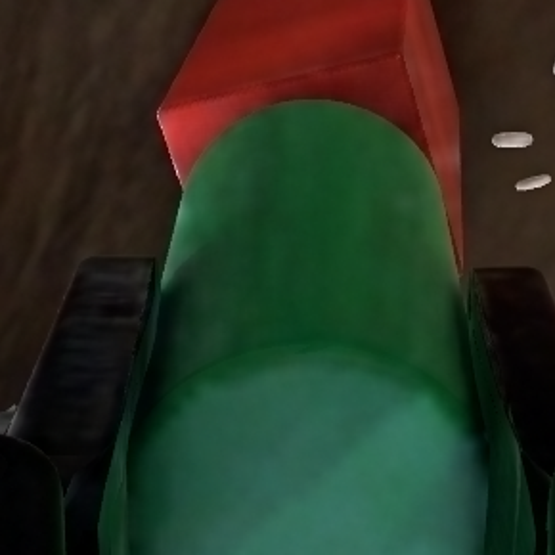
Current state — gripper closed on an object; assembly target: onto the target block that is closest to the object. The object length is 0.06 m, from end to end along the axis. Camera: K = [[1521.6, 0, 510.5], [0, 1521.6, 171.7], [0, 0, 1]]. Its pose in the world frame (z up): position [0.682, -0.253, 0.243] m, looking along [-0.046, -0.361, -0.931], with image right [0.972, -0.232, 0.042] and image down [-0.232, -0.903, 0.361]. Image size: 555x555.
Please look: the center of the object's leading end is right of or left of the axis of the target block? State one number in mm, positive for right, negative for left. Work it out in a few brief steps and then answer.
Leading end at (313, 218), target block at (313, 197)
Gap along the axis ≈ 5.8 mm
Pushed straight on, it lands at (317, 198)
Its miss has a component of 4.4 px right
Scale that way ≈ 8.78 px/mm
Offset = 4.4 / 8.78 = 0.5 mm
=> 0.5
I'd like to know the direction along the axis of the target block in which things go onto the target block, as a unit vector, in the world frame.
[0.00, 0.00, -1.00]
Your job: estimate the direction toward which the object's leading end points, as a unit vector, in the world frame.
[-0.07, 0.02, -1.00]
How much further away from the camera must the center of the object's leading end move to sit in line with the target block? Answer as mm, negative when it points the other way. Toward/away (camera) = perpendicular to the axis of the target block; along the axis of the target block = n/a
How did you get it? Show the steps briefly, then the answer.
Leading end at (313, 218), target block at (313, 197)
Gap along the axis ≈ 5.8 mm
Pushed straight on, it lands at (317, 198)
Its miss has a component of 0.3 px away from the camera
Scale that way ≈ 8.05 px/mm
Offset = 0.3 / 8.05 = 0.0 mm
=> 0.0
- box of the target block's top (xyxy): [152, 50, 465, 334]
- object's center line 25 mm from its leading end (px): (312, 319)
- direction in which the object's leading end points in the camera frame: [-0.12, -0.36, 0.93]
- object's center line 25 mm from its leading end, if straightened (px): (293, 319)
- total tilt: 4°
